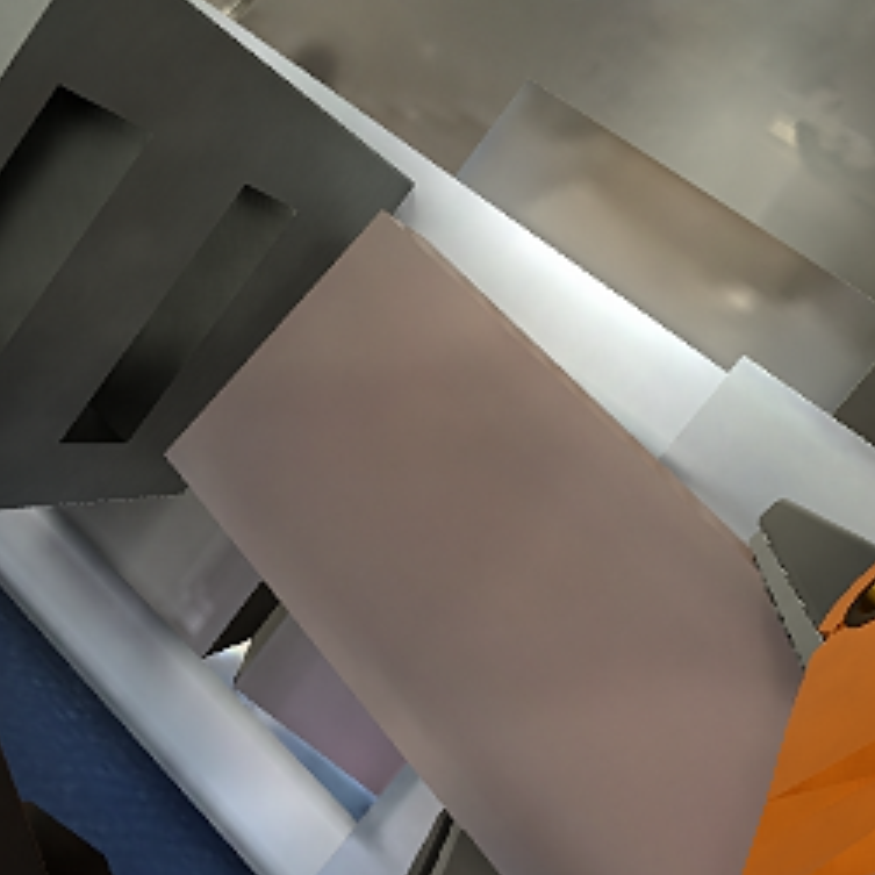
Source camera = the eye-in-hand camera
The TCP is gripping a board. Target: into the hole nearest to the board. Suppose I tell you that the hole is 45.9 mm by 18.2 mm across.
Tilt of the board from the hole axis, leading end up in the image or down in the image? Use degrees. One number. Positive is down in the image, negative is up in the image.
-6.2
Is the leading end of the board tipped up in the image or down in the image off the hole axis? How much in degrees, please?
6.2° up
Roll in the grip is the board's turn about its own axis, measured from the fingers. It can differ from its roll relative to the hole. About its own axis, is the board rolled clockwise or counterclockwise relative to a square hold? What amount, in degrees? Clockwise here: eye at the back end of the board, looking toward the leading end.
0.3° clockwise
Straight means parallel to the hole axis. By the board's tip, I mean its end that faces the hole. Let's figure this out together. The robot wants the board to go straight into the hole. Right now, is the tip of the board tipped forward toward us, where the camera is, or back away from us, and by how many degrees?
Back away from us, 2.1 degrees.
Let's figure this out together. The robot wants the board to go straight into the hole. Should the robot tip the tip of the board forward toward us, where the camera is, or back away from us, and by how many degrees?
Forward toward us, 2.1 degrees.
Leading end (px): (297, 343)
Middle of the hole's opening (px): (181, 323)
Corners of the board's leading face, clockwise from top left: (382, 209), (425, 238), (225, 457), (164, 454)
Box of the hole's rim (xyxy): [58, 183, 297, 443]
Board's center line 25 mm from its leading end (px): (415, 472)
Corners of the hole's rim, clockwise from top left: (246, 183), (297, 210), (126, 443), (58, 443)
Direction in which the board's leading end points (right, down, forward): [-0.62, -0.67, 0.40]
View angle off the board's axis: 66.9°
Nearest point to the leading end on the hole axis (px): (258, 393)
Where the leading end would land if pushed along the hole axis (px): (218, 275)
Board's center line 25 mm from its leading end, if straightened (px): (430, 459)
